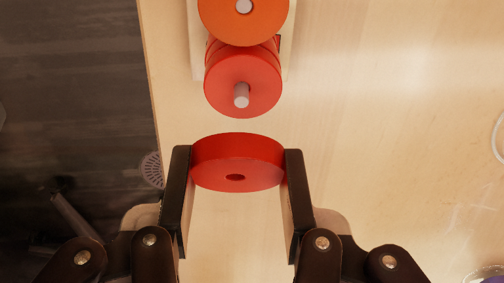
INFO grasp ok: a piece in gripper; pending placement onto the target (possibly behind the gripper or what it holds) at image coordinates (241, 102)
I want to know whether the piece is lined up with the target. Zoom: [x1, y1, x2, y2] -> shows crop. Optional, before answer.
[140, 60, 300, 220]
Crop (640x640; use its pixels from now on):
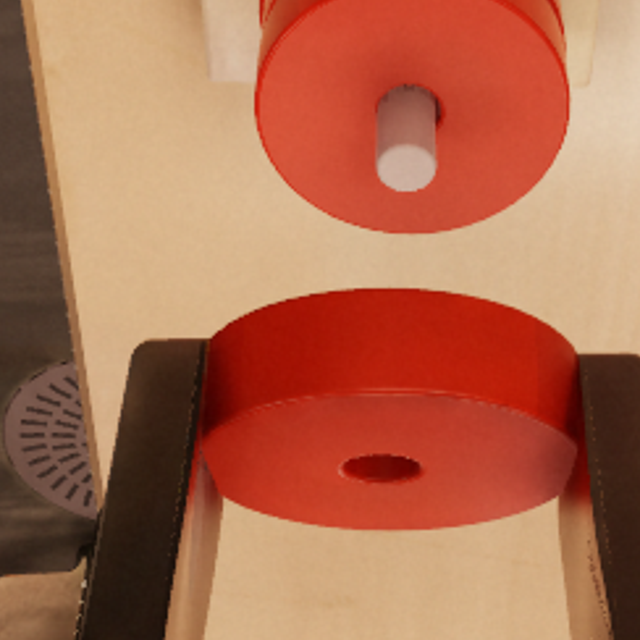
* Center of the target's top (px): (406, 169)
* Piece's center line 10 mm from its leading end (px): (389, 467)
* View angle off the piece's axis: 66.1°
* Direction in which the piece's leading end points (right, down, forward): [-0.01, -0.90, 0.43]
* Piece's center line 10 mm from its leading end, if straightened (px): (390, 446)
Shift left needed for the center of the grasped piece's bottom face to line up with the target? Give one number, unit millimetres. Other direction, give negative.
-1.8
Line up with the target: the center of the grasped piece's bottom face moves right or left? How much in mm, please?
1.8 mm right
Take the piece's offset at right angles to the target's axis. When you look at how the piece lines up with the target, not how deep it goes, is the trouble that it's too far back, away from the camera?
No
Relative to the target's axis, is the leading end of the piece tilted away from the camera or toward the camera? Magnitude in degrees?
21.8° toward
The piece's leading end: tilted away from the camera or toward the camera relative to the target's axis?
Toward
